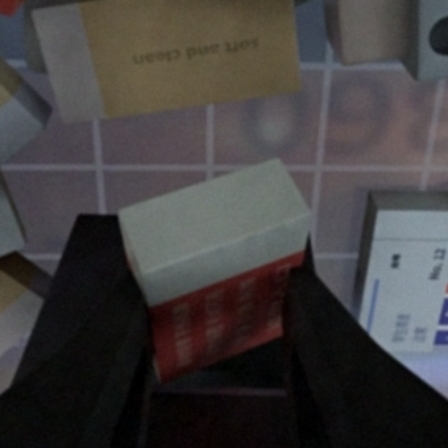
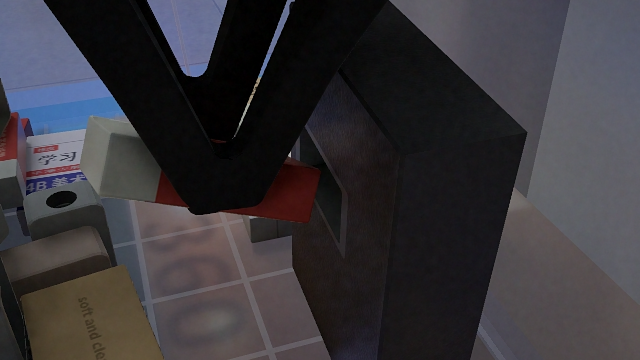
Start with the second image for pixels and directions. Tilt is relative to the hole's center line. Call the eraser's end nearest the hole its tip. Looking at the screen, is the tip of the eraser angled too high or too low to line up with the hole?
Too low
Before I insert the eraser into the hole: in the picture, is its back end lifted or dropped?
Lifted
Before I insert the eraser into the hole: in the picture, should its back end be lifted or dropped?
Dropped
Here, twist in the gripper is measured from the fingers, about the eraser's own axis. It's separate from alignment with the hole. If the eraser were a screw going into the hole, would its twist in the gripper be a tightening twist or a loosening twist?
It would be a loosening twist of 22 degrees.
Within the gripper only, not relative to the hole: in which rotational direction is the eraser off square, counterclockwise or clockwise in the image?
Counterclockwise
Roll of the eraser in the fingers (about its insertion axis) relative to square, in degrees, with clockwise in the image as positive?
-22°
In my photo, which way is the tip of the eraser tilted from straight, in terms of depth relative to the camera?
Away from the camera
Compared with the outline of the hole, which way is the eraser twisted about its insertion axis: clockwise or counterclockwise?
It's twisted counterclockwise.
